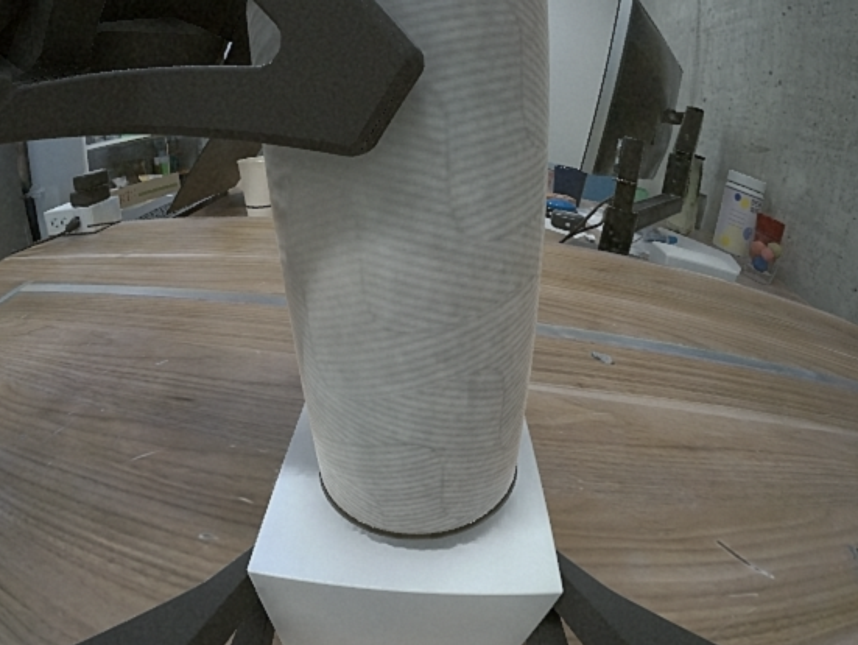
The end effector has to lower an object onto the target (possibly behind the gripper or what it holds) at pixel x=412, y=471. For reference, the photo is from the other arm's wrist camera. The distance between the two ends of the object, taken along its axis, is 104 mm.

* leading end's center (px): [418, 461]
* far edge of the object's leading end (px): [424, 403]
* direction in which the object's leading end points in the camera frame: [0.06, 0.85, 0.52]
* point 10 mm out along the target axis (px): [415, 442]
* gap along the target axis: 3.3 mm
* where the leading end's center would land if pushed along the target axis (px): [417, 470]
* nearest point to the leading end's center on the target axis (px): [413, 462]
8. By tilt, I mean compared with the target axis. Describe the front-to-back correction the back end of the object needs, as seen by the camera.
Leaning toward the camera
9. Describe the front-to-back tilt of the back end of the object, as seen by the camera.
Leaning away from the camera
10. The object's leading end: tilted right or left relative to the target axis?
right
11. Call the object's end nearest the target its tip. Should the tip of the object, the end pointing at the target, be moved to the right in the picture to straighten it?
No
